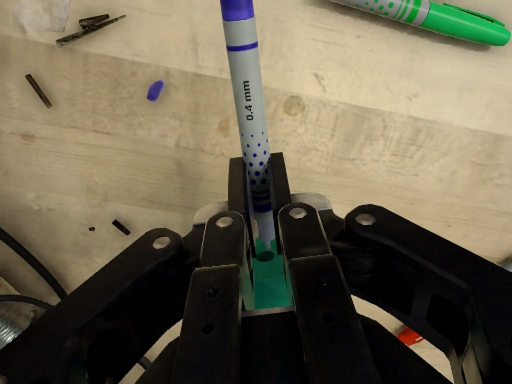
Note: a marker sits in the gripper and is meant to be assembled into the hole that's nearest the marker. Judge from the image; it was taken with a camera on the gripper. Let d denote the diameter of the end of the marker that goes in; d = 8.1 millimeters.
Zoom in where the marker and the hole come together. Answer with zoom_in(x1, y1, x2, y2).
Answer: zoom_in(200, 190, 300, 290)
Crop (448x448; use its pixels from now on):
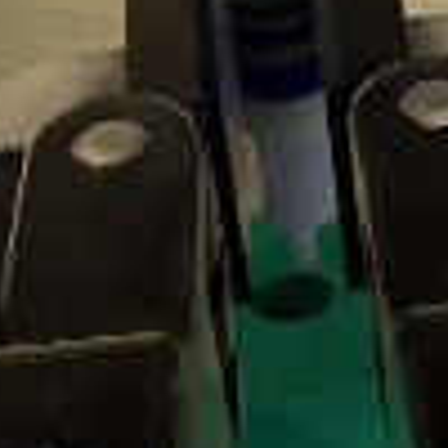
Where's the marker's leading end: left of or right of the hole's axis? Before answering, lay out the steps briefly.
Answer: Leading end at (307,265), hole at (291,296)
Gap along the axis ≈ 3.7 mm
Pushed straight in, it lands at (310,294)
Its miss has a component of 18.8 px right
Scale that way ≈ 9.43 px/mm
Offset = 18.8 / 9.43 = 2.0 mm
Answer: Right
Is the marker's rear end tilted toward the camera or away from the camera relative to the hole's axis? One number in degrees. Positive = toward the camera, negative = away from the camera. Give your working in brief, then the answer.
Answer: Leading end at (307,265)
30 mm back along its center line: (277,29)
If it were straight, that would be at (281,6)
The difference has a component of 19.4 px toward the camera
At about 4.41 px/mm, that's 19.4 / 4.41 = 4.4 mm
Its rear end leans asin(4.4 / 30) = 8° that way, so its leading end points away from the camera
Answer: +8
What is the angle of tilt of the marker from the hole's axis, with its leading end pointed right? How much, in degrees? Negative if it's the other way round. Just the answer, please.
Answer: +1
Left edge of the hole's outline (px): (249,300)
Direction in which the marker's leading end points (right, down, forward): [0.11, 0.83, 0.54]
